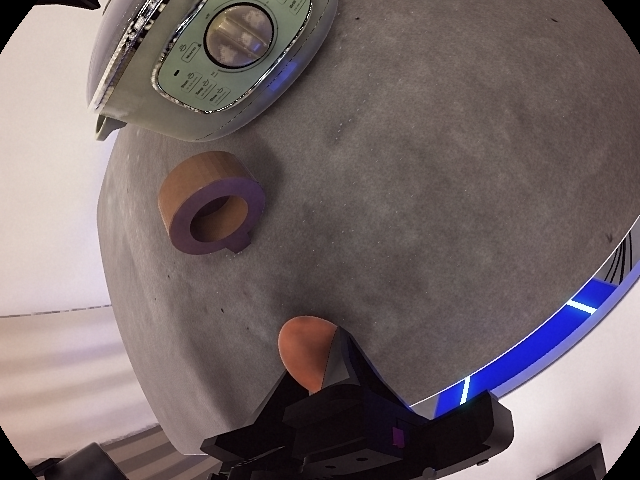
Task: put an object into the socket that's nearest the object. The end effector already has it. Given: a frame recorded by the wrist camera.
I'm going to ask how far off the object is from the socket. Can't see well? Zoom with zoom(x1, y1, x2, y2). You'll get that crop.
zoom(150, 120, 470, 440)
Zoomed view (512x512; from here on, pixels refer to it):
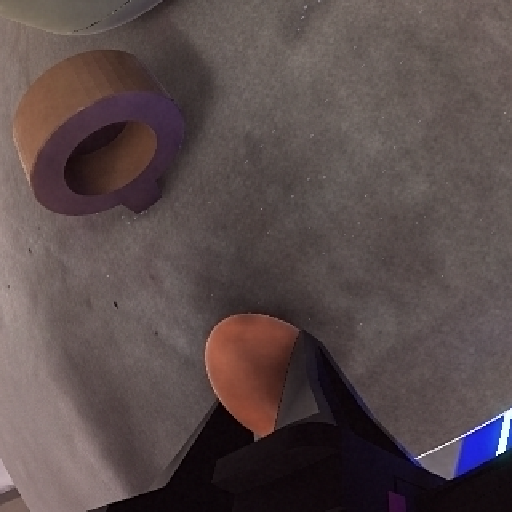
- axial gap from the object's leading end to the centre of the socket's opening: 79 mm

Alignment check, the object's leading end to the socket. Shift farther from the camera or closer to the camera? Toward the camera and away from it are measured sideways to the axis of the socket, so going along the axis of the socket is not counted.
closer
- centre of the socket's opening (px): [111, 160]
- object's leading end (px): [217, 325]

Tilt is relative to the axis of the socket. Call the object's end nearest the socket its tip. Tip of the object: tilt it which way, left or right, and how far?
10.2° to the right

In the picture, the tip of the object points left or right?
left
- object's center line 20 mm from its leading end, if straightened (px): [246, 366]
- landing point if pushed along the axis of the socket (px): [125, 181]
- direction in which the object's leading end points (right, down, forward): [-0.72, -0.62, 0.30]
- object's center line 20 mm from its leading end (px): [253, 360]
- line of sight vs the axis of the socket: 53.4°
